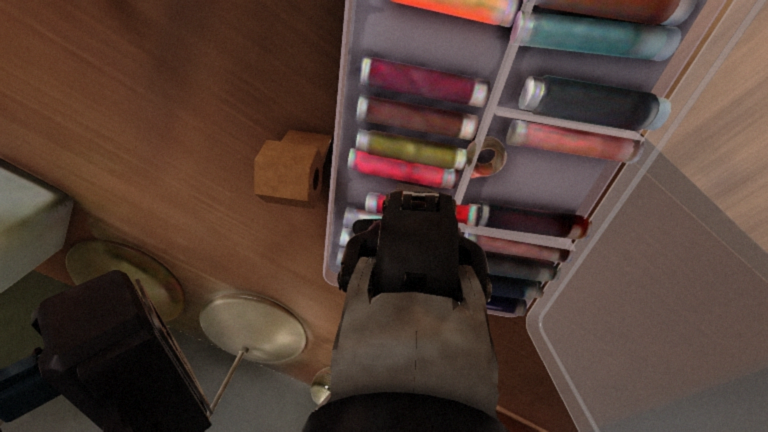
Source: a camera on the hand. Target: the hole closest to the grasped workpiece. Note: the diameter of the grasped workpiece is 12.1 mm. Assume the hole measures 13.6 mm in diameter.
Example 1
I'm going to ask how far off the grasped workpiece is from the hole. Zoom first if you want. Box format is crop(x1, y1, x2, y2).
crop(280, 150, 390, 260)
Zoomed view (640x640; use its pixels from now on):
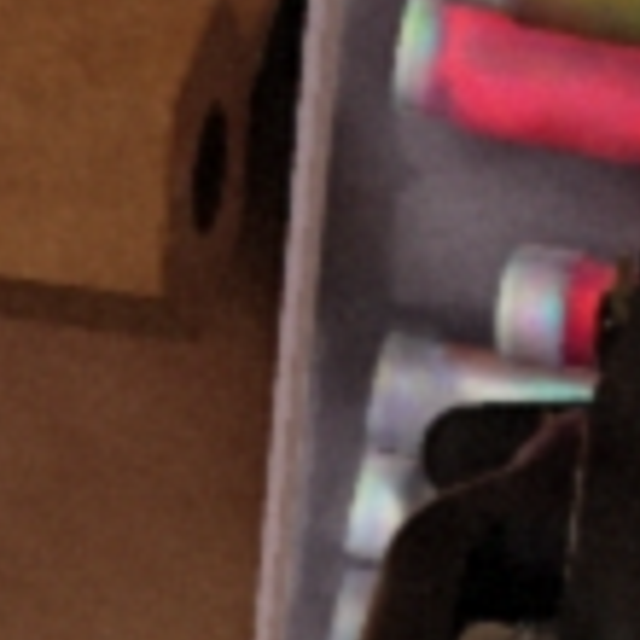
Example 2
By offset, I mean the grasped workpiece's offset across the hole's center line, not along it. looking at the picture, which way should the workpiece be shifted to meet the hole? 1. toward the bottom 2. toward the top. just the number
2
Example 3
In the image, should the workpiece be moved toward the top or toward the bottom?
Top
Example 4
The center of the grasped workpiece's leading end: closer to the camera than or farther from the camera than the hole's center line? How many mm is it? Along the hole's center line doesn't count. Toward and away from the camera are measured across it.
Unclear from this view: probably between 9.0 mm closer and 2.0 mm farther. I'd look again from closer, or from another side.
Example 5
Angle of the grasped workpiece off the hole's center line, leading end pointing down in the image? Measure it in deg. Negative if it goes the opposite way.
1
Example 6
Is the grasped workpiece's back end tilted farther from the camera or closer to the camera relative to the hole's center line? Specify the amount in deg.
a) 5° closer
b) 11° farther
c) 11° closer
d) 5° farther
c
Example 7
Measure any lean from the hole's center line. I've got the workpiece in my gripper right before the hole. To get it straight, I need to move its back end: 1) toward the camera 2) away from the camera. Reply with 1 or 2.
2
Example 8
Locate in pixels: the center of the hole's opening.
[210, 168]
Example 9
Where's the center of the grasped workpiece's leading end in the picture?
[514, 305]
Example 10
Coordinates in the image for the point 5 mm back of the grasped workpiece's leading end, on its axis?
[562, 311]
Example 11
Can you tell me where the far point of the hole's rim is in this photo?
[225, 172]
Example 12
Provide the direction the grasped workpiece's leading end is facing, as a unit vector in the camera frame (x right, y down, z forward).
[-0.97, -0.13, 0.20]
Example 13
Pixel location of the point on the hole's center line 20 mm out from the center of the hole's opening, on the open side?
[409, 196]
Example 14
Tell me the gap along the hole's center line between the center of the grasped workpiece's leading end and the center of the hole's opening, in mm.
31.8 mm
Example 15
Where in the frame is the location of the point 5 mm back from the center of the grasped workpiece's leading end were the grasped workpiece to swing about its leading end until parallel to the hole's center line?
[563, 312]
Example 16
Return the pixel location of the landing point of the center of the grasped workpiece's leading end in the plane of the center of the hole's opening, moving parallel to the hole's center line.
[199, 261]
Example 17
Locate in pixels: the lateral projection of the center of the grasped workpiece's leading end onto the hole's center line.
[526, 212]
